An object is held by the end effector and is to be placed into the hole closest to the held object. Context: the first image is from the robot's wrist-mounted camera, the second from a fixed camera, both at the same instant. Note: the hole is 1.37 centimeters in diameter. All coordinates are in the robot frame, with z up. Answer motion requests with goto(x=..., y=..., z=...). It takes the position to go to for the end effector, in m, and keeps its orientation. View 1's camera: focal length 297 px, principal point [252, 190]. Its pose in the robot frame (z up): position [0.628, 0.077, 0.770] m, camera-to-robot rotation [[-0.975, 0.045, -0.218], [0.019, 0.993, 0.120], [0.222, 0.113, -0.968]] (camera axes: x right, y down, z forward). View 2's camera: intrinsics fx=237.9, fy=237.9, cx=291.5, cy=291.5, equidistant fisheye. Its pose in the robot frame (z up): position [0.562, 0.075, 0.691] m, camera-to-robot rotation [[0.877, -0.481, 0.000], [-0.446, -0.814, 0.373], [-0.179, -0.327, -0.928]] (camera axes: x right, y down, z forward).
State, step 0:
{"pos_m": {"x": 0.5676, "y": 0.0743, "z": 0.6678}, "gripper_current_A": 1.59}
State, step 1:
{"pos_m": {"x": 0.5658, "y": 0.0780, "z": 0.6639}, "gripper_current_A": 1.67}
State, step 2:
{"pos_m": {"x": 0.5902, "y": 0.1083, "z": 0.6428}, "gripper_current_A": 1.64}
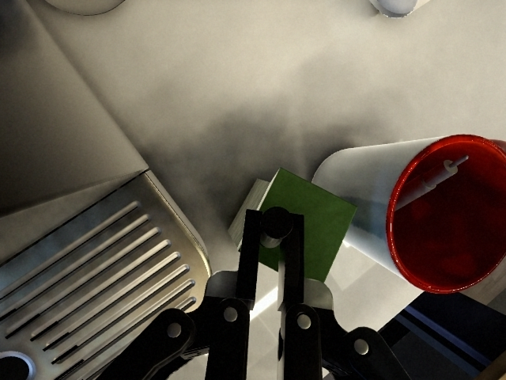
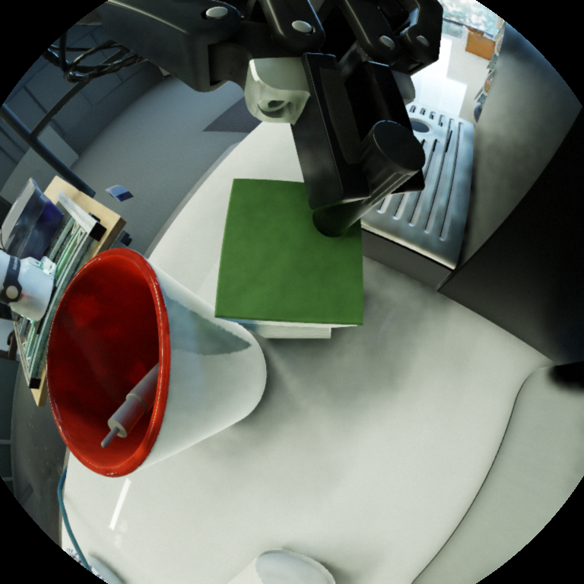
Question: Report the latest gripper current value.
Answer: 1.64 A
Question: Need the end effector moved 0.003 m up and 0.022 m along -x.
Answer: goto(x=0.5682, y=0.1083, z=0.6458)
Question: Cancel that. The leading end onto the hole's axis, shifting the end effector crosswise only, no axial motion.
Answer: goto(x=0.5902, y=0.1080, z=0.6427)
